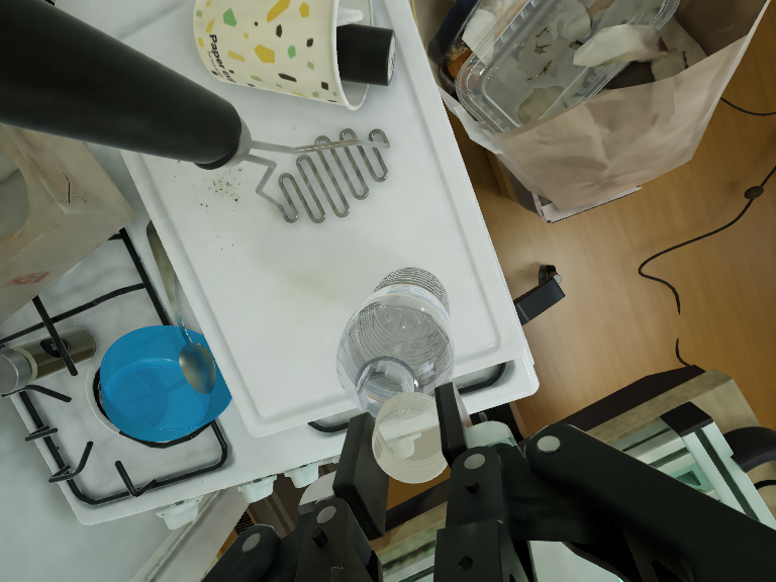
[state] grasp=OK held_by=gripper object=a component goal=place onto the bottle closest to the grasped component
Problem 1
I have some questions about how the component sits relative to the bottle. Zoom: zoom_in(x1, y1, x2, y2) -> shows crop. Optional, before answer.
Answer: zoom_in(330, 340, 500, 510)
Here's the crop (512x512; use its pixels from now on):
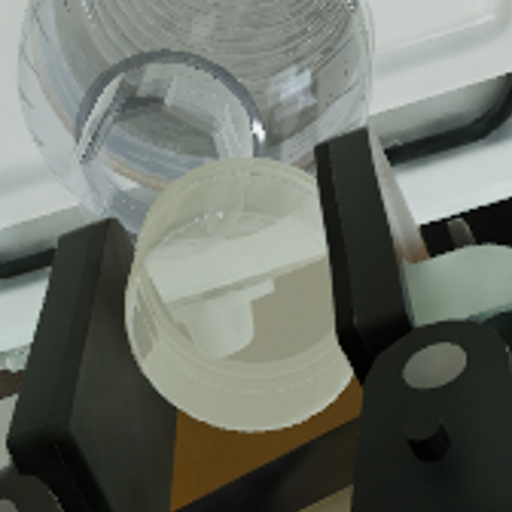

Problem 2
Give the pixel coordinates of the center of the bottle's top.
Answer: (159, 175)

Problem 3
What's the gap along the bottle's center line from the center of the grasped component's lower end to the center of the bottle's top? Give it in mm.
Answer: 20.4 mm

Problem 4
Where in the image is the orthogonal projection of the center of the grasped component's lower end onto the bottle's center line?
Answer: (136, 251)

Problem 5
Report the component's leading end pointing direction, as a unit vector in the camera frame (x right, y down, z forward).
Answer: [0.12, -0.12, 0.99]

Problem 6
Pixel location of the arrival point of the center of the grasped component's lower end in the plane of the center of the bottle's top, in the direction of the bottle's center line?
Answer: (258, 188)

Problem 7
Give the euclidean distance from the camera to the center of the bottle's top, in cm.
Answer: 16.7 cm

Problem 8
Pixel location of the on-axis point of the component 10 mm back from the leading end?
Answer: (245, 308)

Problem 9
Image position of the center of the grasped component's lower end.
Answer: (250, 266)
